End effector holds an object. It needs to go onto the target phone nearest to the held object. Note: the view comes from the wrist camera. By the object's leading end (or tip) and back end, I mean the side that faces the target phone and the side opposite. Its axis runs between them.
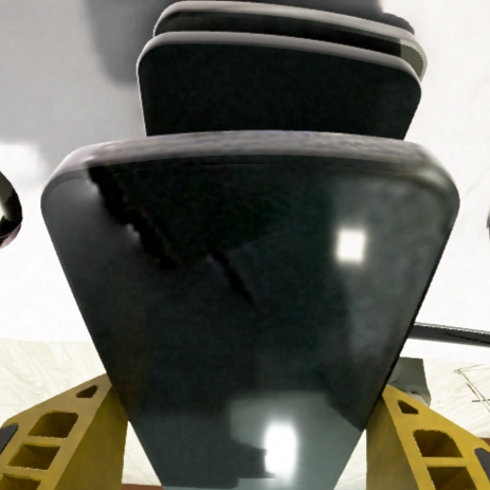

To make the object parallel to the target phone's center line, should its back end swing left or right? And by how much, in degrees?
1° right

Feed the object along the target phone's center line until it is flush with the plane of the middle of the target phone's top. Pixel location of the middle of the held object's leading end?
(249, 239)

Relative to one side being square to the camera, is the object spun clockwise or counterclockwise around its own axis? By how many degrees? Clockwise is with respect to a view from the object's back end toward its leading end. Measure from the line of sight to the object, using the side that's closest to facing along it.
1° counterclockwise

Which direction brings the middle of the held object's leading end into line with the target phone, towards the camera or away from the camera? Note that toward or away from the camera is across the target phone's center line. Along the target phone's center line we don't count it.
Away

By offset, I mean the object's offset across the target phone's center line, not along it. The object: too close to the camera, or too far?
Too close

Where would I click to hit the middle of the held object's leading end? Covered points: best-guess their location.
(248, 380)

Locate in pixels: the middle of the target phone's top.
(260, 247)

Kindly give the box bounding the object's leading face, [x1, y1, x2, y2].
[49, 142, 451, 478]

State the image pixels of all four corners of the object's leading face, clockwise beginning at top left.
(49, 142), (451, 147), (327, 478), (169, 473)

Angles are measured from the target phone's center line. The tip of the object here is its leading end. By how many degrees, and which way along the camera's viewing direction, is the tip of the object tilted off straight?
14° away from the camera

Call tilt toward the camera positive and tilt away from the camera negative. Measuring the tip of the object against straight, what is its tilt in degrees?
-14°

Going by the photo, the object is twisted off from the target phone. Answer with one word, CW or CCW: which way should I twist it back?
CW

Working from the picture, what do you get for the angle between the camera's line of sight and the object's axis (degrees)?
55

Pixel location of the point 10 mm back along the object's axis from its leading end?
(246, 409)

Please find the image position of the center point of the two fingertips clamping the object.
(247, 387)

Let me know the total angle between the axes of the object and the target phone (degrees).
14
